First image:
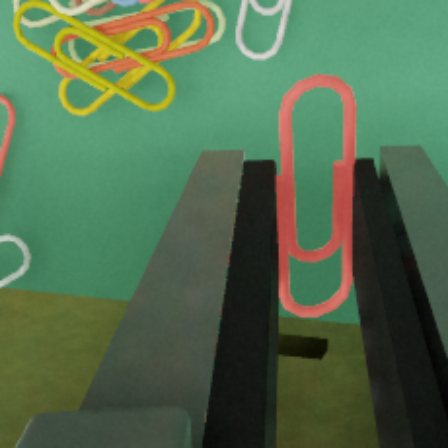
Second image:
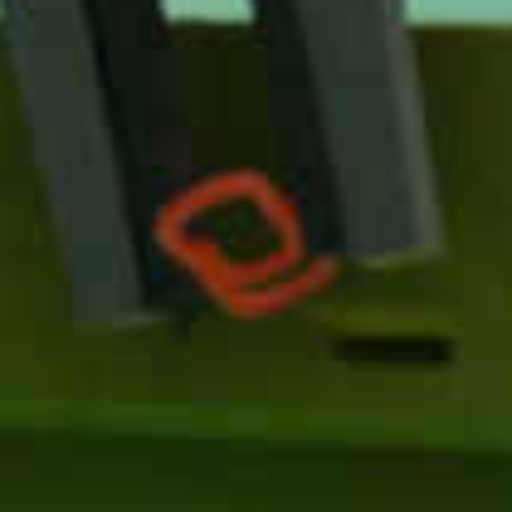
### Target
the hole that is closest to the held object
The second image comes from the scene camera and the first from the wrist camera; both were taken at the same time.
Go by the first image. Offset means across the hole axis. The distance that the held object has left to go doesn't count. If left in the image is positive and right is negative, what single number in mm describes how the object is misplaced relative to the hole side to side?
-4.0 mm

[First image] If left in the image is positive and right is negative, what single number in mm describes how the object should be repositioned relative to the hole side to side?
+4.0 mm

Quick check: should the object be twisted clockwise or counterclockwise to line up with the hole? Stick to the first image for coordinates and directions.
clockwise

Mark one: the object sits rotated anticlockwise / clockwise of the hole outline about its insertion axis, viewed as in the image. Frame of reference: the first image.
anticlockwise

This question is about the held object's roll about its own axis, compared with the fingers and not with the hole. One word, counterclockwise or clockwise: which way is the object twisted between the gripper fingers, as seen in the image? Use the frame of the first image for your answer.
counterclockwise

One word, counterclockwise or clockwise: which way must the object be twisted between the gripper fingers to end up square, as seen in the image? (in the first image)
clockwise

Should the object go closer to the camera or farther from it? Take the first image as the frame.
Farther

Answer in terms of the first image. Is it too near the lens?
Yes

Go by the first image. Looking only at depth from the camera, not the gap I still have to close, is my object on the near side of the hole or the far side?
It's on the near side.

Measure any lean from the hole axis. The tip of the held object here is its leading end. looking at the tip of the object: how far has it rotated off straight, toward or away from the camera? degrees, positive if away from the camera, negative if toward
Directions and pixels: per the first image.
+5°
